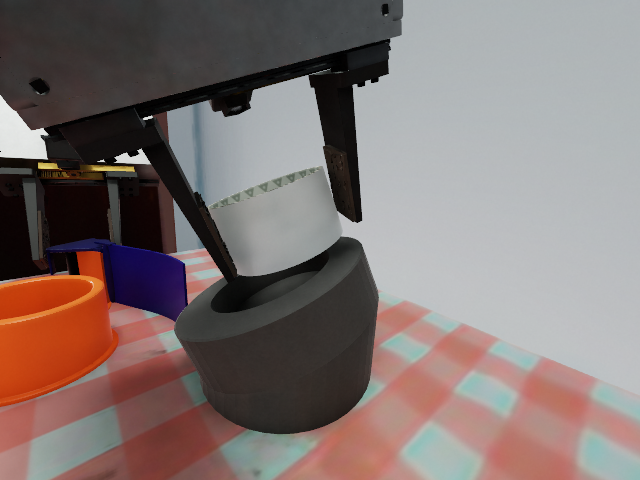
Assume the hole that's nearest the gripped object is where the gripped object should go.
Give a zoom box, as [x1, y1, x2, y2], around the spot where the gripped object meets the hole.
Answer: [150, 110, 410, 370]
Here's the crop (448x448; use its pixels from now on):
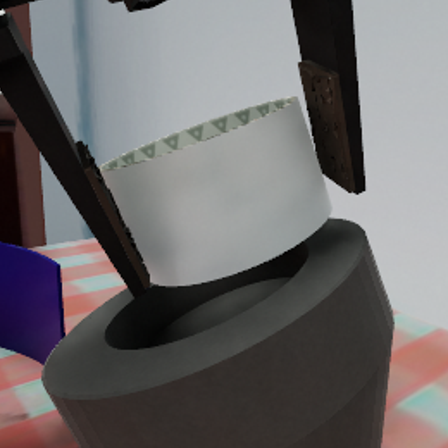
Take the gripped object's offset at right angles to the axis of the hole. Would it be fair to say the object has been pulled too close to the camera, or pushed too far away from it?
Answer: pushed
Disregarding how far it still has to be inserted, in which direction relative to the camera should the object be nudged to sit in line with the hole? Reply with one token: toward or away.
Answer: toward
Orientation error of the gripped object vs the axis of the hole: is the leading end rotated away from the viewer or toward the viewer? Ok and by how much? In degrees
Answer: Away, 4°
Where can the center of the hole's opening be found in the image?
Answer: (208, 285)
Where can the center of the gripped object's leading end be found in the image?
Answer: (238, 233)
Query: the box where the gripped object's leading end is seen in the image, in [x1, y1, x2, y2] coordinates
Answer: [145, 193, 332, 286]
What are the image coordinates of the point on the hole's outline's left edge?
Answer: (105, 331)
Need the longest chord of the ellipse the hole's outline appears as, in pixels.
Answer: 223 px
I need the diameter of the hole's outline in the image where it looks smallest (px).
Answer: 66 px
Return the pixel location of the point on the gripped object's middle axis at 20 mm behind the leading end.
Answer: (221, 189)
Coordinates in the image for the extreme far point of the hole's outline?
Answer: (202, 259)
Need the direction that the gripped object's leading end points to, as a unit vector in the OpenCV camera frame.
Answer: [0.32, 0.89, 0.32]
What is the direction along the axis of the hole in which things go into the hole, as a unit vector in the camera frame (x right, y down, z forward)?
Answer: [0.35, 0.90, 0.25]
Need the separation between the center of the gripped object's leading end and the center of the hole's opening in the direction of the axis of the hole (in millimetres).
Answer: 12.0 mm
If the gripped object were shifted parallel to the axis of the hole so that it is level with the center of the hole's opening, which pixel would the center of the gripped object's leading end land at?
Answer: (249, 259)
